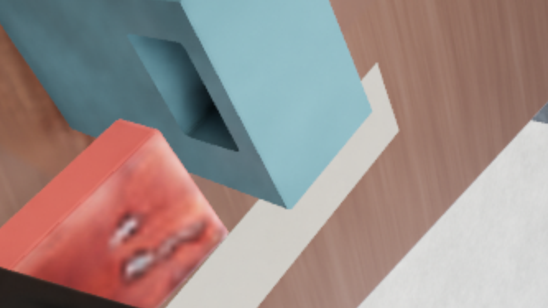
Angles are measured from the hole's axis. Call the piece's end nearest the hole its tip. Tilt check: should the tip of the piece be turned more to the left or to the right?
left
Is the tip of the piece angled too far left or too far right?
Too far right
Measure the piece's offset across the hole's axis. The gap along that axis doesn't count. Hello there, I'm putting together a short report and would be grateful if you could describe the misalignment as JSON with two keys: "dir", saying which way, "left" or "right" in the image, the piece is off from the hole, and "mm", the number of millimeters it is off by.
{"dir": "right", "mm": 9.6}
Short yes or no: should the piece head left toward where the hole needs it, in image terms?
Yes
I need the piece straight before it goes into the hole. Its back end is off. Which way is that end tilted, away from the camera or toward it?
Away from the camera.
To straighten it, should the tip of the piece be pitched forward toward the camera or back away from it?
The tip should be pitched back away from the camera.
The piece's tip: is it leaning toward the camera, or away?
toward
